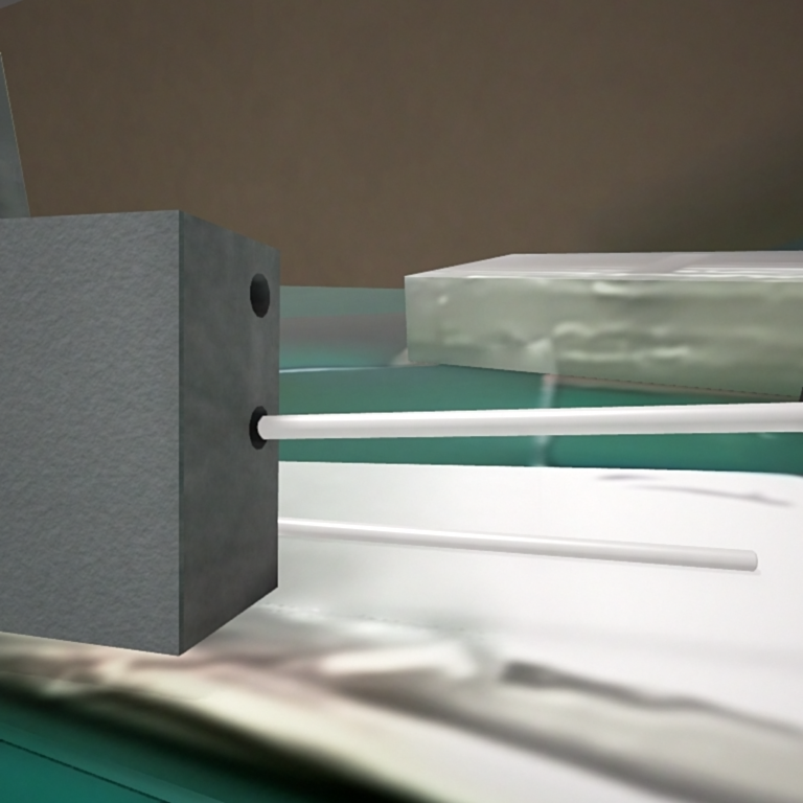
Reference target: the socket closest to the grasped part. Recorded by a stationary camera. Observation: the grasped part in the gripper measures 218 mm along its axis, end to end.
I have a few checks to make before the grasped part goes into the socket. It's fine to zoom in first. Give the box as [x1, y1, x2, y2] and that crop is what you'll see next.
[190, 320, 390, 520]
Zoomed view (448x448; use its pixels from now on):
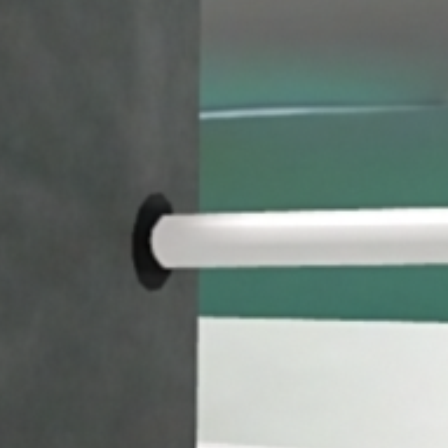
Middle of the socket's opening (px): (155, 242)
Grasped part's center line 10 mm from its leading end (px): (263, 239)
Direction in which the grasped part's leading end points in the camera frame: [-0.96, 0.03, 0.29]
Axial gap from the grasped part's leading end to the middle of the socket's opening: 3 mm
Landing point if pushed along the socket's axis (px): (131, 240)
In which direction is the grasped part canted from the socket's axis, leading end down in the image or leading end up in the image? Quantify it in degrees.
3° down
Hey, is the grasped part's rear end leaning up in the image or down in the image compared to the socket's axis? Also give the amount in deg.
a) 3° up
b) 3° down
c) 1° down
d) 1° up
a
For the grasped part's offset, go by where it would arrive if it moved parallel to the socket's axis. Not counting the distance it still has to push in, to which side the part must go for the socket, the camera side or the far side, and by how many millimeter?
To the far side, 5 mm.
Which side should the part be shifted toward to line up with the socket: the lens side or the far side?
the far side
